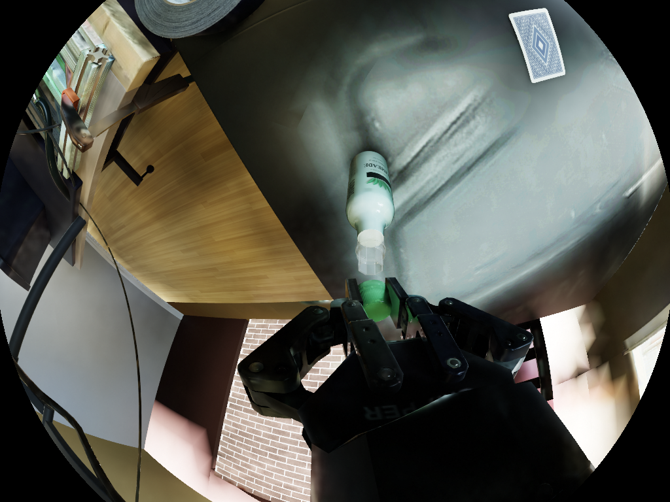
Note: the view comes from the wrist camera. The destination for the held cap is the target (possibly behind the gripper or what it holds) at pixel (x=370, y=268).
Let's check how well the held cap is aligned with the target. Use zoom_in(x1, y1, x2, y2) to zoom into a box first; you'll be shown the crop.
zoom_in(310, 240, 410, 340)
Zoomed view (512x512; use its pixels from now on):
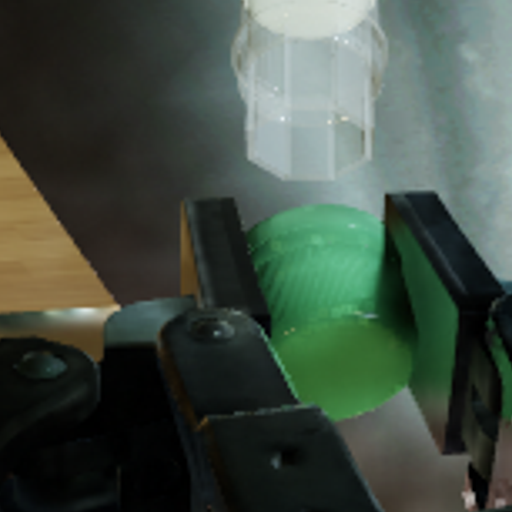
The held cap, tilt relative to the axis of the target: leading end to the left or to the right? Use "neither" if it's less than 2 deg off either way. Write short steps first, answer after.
Leading end at (309, 264)
10 mm back along its center line: (321, 318)
If it were straight, that would be at (308, 326)
The difference has a component of 12.7 px to the right
At about 7.28 px/mm, that's 12.7 / 7.28 = 1.7 mm
Its tail end leans asin(1.7 / 10) = 10° that way, so its leading end points to the left
So: Left
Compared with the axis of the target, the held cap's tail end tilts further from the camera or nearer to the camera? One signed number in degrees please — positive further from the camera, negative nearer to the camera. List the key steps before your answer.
Leading end at (309, 264)
10 mm back along its center line: (321, 318)
If it were straight, that would be at (308, 326)
The difference has a component of 6.0 px nearer to the camera
At about 3.39 px/mm, that's 6.0 / 3.39 = 1.8 mm
Its tail end leans asin(1.8 / 10) = 10° that way, so its leading end points further from the camera
So: -10
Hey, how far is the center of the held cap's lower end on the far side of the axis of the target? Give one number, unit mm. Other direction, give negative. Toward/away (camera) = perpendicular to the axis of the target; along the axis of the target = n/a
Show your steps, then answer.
Leading end at (309, 264), target at (309, 144)
Gap along the axis ≈ 21.5 mm
Pushed straight on, it lands at (310, 142)
Its miss has a component of 1.4 px nearer to the camera
Scale that way ≈ 3.88 px/mm
Offset = 1.4 / 3.88 = 0.4 mm
So: -0.4
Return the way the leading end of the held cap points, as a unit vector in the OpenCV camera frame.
[-0.06, -0.62, 0.78]
